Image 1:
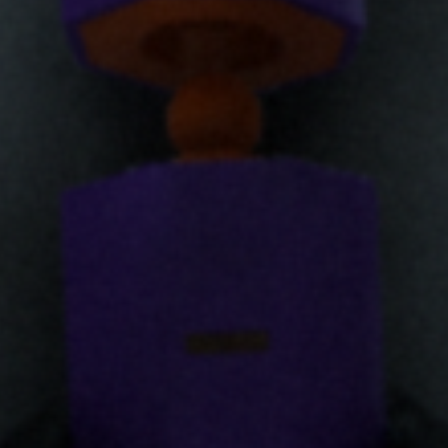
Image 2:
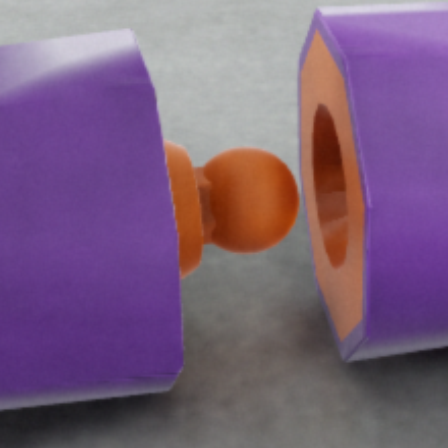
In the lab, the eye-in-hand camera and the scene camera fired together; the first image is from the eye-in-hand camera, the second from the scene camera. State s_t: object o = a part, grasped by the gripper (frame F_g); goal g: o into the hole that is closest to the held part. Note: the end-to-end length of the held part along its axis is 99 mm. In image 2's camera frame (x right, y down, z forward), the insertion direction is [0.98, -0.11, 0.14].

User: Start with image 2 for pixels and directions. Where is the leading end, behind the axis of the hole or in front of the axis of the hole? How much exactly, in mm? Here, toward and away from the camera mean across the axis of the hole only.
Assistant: 0 mm
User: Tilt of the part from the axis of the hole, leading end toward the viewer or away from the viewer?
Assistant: Away
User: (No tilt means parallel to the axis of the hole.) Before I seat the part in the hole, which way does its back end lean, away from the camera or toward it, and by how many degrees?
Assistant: Toward the camera, by 3 degrees.
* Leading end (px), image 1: [212, 75]
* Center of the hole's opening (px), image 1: [212, 46]
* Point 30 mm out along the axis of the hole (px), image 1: [208, 301]
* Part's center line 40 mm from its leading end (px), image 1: [227, 425]
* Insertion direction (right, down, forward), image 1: [0.02, -0.97, 0.23]
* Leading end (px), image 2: [297, 193]
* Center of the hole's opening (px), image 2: [330, 186]
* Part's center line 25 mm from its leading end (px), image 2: [52, 224]
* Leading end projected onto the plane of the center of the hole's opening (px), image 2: [330, 190]
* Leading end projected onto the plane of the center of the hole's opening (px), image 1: [213, 47]
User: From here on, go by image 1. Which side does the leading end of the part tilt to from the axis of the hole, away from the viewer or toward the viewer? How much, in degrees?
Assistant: Away, 1°
